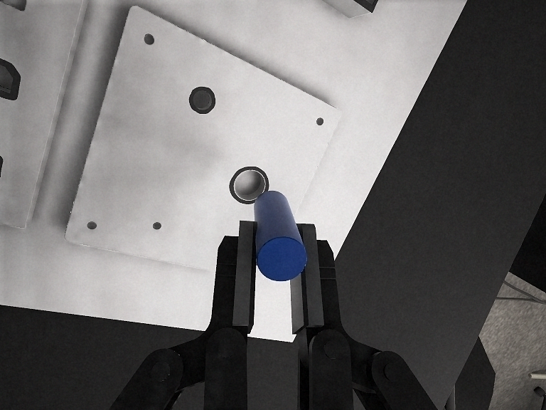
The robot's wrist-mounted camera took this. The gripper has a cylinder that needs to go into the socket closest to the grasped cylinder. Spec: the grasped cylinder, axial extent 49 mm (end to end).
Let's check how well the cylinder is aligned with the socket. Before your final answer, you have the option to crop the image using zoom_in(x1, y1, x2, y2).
zoom_in(170, 110, 360, 300)
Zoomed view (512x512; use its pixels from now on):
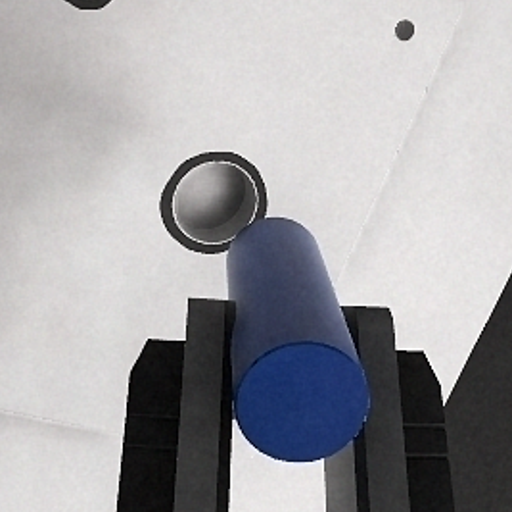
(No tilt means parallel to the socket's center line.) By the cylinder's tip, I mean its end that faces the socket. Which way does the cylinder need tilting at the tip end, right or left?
Left
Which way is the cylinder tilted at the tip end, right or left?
Right
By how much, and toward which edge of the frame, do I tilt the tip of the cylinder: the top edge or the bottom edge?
3° toward the top edge
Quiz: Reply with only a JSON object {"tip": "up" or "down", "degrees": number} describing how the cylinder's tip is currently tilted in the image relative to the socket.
{"tip": "down", "degrees": 3}
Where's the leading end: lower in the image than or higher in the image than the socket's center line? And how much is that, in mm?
Higher, 0.1 mm
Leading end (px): (273, 261)
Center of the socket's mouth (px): (215, 203)
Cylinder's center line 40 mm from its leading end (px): (295, 369)
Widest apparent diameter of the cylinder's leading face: 95 px
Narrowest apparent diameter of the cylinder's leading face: 89 px
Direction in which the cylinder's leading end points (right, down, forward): [-0.07, -0.33, 0.94]
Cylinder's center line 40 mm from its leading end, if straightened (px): (367, 375)
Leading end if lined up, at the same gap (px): (263, 263)
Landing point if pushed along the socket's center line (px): (224, 202)
